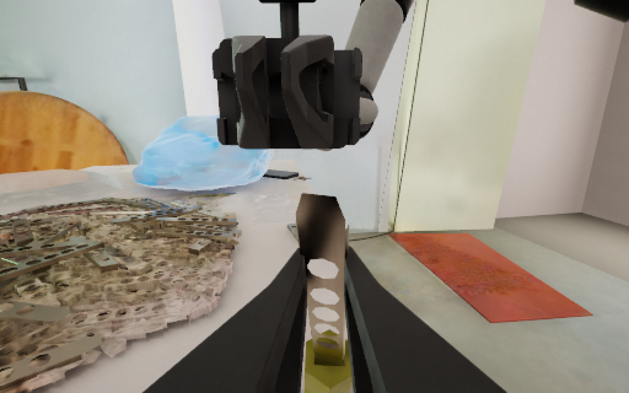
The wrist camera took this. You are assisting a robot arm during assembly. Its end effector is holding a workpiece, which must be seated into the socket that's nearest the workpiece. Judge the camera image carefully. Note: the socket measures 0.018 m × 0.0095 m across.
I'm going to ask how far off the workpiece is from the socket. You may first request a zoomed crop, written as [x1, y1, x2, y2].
[270, 263, 400, 393]
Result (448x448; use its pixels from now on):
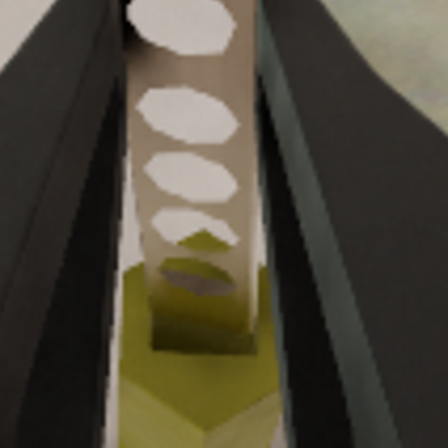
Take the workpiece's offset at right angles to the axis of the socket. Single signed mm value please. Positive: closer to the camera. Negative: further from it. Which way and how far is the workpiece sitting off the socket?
-2
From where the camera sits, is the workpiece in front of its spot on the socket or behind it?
behind
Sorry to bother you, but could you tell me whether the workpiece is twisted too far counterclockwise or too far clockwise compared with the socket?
Clockwise
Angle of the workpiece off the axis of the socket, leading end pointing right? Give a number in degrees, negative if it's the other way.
5
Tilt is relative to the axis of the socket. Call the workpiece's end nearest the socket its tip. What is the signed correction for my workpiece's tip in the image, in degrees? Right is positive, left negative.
-5°
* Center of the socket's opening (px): [204, 322]
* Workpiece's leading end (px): [204, 302]
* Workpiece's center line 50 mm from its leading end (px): [198, 136]
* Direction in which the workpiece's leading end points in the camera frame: [0.05, 0.78, 0.63]
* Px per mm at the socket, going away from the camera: 6.4
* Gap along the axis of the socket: 3 mm
